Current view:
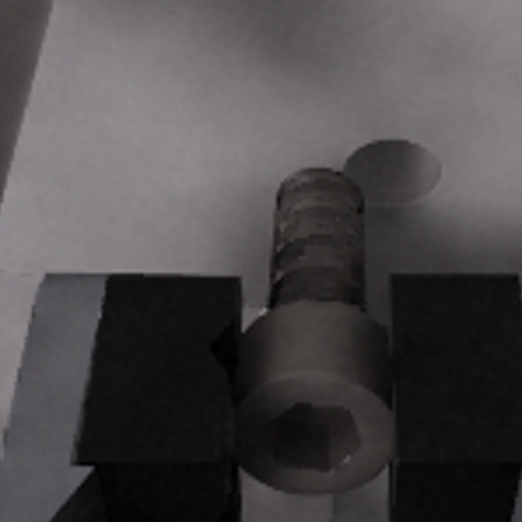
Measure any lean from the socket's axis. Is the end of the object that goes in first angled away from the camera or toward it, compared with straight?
away

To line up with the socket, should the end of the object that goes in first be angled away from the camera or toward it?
toward

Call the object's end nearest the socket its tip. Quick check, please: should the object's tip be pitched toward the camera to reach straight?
Yes

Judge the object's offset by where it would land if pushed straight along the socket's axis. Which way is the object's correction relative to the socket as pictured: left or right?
Right

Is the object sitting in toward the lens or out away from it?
out

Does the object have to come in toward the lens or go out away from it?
in
